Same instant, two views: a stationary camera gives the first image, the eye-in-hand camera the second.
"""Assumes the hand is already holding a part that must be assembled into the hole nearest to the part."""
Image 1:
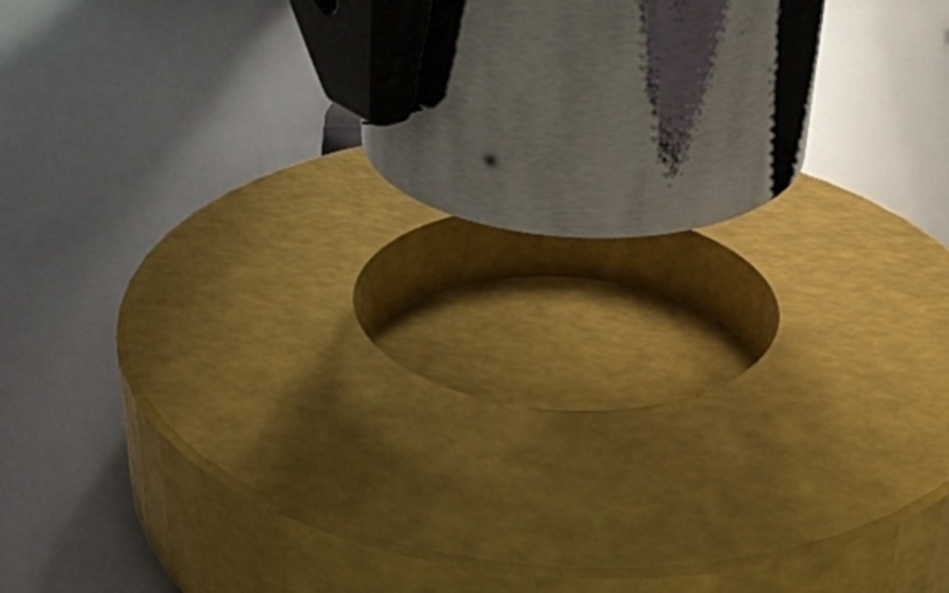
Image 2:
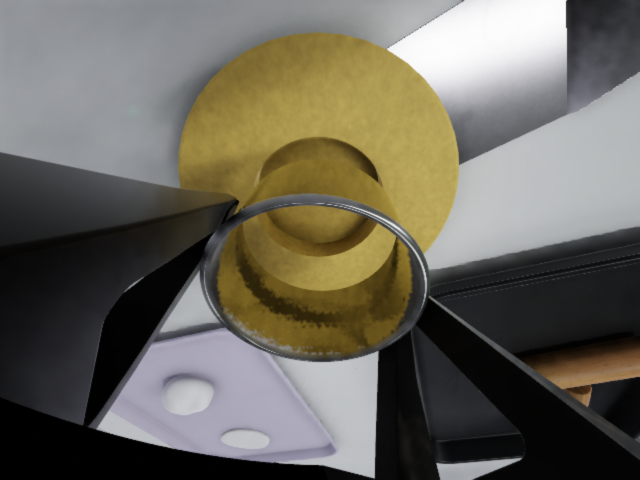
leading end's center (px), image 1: [582, 132]
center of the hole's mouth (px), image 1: [565, 295]
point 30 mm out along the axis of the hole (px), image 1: [575, 117]
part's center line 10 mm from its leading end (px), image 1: [585, 69]
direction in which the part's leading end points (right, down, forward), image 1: [-0.01, 0.86, 0.51]
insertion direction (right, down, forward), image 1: [-0.02, 0.88, 0.48]
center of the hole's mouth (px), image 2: [318, 205]
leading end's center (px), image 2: [318, 236]
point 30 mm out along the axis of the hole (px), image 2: [317, 237]
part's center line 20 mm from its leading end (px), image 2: [316, 267]
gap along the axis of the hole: 27.6 mm
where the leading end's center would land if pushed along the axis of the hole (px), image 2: [319, 207]
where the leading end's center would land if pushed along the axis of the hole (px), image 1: [572, 295]

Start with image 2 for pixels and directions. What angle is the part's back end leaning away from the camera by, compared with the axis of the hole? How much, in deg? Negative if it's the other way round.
0

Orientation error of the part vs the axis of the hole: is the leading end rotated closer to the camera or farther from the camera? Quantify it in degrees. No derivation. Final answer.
0°

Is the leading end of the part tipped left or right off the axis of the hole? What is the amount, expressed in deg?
2° right

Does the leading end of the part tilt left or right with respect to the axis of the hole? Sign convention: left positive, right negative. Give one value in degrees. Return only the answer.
-2

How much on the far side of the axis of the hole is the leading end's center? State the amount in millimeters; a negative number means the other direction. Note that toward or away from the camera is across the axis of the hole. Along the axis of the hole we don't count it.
1.0

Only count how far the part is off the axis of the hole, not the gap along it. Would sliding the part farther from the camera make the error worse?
Yes

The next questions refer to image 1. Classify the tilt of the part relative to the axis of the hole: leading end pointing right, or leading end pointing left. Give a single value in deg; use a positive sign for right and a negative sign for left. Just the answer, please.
0
